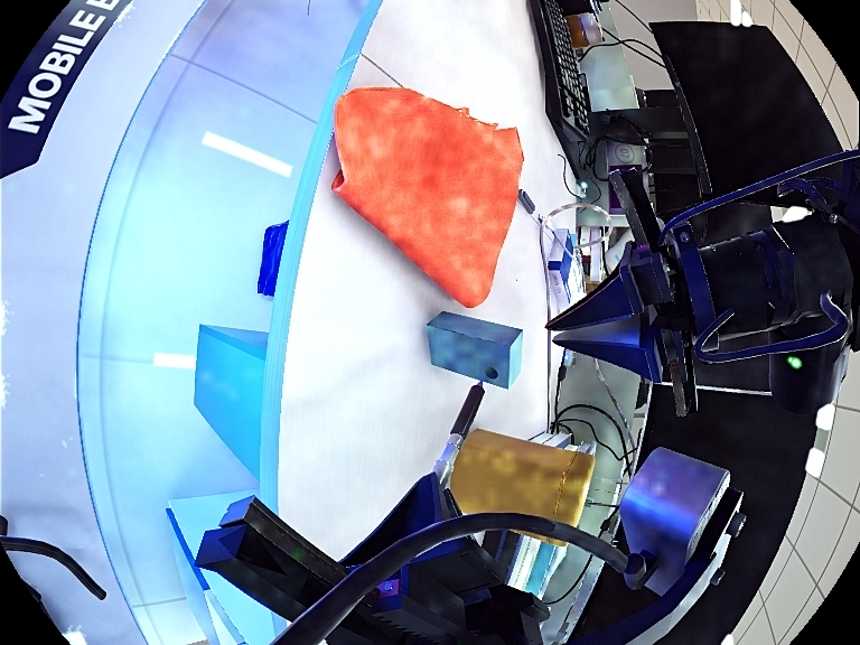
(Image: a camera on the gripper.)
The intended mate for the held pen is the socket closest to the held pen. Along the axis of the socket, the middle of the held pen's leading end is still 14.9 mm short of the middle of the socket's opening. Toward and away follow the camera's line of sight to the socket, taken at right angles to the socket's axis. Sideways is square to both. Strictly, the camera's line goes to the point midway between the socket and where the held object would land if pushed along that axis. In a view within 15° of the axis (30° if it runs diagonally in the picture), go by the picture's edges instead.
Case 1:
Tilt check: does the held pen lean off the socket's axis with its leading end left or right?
left
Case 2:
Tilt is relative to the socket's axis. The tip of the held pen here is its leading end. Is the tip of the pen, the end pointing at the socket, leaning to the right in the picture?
No
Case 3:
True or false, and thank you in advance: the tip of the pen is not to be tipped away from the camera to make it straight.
True
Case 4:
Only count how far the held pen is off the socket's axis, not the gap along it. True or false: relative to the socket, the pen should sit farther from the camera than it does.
True
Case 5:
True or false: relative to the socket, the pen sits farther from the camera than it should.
False
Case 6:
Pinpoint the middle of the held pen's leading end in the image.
[481, 380]
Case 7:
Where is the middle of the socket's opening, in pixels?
[491, 373]
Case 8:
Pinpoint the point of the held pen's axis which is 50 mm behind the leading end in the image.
[458, 435]
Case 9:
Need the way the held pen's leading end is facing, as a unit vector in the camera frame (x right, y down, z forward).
[0.38, -0.50, 0.78]
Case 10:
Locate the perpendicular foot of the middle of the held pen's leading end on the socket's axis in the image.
[481, 385]
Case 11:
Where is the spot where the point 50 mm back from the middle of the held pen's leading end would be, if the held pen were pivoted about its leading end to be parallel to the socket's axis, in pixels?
[441, 429]
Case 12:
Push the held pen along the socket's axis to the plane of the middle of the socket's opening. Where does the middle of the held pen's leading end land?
[491, 368]
